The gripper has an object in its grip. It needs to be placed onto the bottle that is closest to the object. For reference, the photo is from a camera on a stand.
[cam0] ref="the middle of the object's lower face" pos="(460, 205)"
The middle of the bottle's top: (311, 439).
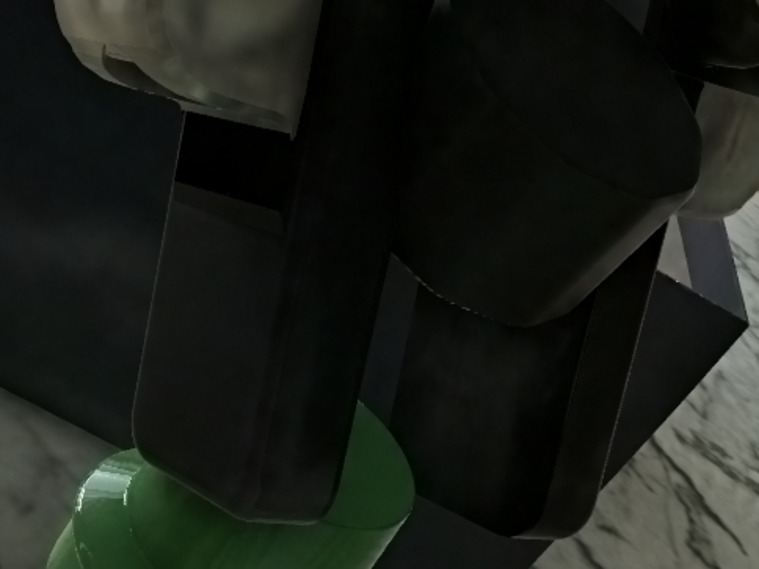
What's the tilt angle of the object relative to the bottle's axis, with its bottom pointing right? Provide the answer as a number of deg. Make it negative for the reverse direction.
-6
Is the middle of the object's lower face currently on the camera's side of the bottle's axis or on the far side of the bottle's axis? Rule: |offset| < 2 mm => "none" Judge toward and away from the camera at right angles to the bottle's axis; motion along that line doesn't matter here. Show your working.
Bottom at (460, 205), bottle at (311, 439)
Gap along the axis ≈ 22.2 mm
Pushed straight on, it lands at (314, 415)
Its miss has a component of 20.9 px away from the camera
Scale that way ≈ 6.28 px/mm
Offset = 20.9 / 6.28 = 3.3 mm
Final answer: far side
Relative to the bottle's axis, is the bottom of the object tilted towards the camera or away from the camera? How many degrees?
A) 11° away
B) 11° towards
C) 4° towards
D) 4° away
A
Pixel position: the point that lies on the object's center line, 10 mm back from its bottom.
(541, 115)
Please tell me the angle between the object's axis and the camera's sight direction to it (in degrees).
57
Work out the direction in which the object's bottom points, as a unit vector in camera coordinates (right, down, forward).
[-0.54, 0.47, 0.70]
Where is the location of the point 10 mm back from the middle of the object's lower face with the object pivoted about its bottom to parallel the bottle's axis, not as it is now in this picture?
(536, 96)
